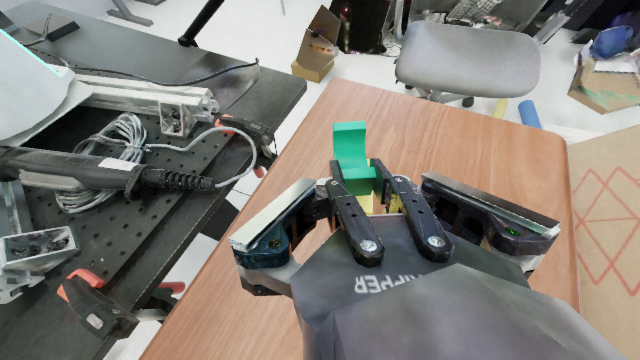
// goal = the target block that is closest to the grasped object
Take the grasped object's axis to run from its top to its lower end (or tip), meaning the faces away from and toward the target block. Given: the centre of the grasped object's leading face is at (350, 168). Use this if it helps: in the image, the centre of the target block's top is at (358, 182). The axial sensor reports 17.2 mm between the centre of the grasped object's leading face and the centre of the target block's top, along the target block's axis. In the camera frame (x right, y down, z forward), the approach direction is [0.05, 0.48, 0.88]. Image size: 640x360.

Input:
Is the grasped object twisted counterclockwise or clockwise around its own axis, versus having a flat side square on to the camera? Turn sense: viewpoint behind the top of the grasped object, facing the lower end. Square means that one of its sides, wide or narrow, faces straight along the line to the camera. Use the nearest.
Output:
counterclockwise

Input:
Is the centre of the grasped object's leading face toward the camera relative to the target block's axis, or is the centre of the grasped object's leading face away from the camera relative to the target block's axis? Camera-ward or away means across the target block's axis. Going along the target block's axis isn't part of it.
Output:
away

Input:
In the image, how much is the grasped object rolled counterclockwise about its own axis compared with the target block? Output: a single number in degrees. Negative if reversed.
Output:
9.8

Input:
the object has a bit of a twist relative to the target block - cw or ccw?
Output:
ccw

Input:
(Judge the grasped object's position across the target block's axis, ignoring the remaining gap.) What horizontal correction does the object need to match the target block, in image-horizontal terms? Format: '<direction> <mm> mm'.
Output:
right 10.7 mm

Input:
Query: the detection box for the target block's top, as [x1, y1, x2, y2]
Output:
[341, 157, 373, 213]

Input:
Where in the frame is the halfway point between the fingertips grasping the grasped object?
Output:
(353, 169)

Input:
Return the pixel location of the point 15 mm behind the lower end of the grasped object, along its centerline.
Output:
(351, 158)

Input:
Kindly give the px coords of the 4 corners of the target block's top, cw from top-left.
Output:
(345, 157), (373, 159), (373, 213), (341, 209)

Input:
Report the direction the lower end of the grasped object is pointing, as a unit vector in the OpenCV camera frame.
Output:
[0.05, 0.52, 0.86]

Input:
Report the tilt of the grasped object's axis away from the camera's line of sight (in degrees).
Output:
34.7°

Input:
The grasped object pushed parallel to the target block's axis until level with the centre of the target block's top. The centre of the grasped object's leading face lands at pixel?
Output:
(348, 177)

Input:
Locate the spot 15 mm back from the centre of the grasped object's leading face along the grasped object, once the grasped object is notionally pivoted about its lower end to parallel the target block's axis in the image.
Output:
(351, 158)
